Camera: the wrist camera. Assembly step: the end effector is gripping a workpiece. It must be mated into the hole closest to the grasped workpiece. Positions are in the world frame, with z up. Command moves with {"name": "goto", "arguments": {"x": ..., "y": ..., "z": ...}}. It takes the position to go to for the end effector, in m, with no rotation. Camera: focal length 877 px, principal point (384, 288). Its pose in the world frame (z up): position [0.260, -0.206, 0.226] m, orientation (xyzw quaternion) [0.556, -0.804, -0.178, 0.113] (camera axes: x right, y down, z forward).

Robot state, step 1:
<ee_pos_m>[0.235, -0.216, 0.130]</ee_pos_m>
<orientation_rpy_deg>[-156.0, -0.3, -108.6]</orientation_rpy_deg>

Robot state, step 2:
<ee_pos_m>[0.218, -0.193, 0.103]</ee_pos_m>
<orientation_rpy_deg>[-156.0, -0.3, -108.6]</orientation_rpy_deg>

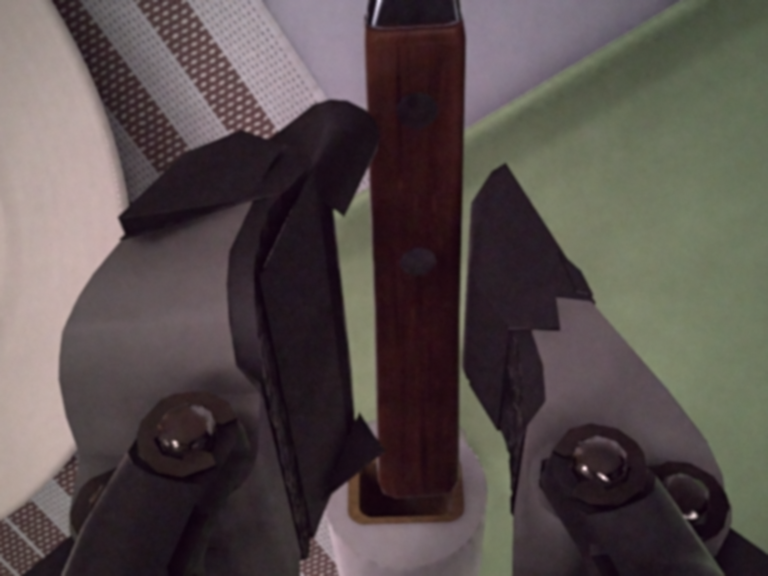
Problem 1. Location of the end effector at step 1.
[0.235, -0.216, 0.130]
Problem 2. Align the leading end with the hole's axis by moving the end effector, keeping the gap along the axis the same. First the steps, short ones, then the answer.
Now at [0.218, -0.193, 0.103]
Move by [0.003, 0.002, -0.005]
x: 0.218 + 0.003 = 0.221
y: -0.193 + 0.002 = -0.191
z: 0.103 - 0.005 = 0.098
Answer: {"name": "goto", "arguments": {"x": 0.221, "y": -0.191, "z": 0.098}}
